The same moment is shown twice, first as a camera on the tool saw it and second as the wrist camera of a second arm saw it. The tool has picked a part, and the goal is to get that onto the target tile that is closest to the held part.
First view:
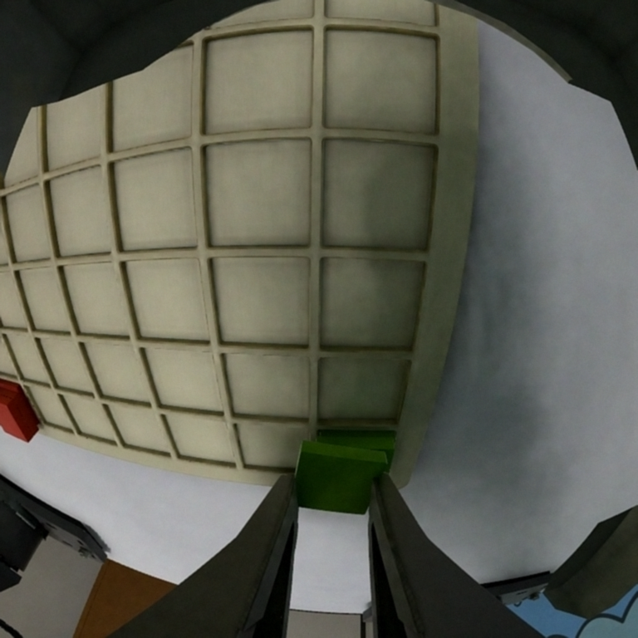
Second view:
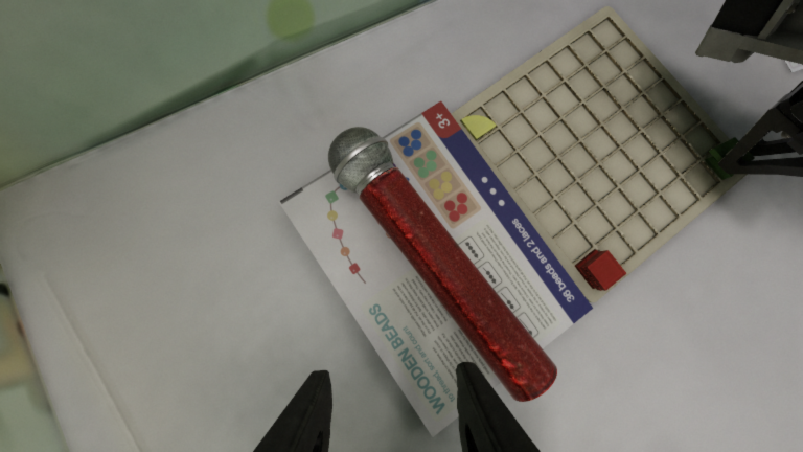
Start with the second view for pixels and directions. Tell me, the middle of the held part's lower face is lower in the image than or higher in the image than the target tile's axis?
Higher
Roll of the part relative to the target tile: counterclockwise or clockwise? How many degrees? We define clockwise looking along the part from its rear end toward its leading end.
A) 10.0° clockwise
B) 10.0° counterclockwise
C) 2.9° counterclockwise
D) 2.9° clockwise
A
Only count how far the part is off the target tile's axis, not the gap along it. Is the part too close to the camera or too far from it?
Too close
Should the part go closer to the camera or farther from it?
Farther
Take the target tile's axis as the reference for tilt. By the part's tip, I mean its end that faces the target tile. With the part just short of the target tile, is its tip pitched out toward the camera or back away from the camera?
Back away from the camera
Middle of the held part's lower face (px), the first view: (335, 475)
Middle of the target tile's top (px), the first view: (352, 472)
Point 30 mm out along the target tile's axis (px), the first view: (354, 553)
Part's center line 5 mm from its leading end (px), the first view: (335, 486)
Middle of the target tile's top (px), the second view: (730, 159)
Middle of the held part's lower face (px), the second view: (728, 156)
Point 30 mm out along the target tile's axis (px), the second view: (769, 146)
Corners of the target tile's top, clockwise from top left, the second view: (712, 156), (730, 141), (749, 162), (731, 177)
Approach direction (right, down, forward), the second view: [-0.04, 0.15, 0.99]
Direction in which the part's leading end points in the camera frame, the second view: [0.04, 0.27, 0.96]
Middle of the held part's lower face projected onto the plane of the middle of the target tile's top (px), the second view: (722, 158)
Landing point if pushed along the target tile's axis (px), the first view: (335, 462)
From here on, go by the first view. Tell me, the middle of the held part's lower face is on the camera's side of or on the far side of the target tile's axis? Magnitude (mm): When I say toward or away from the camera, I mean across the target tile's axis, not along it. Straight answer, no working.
6.0 mm to the camera's side
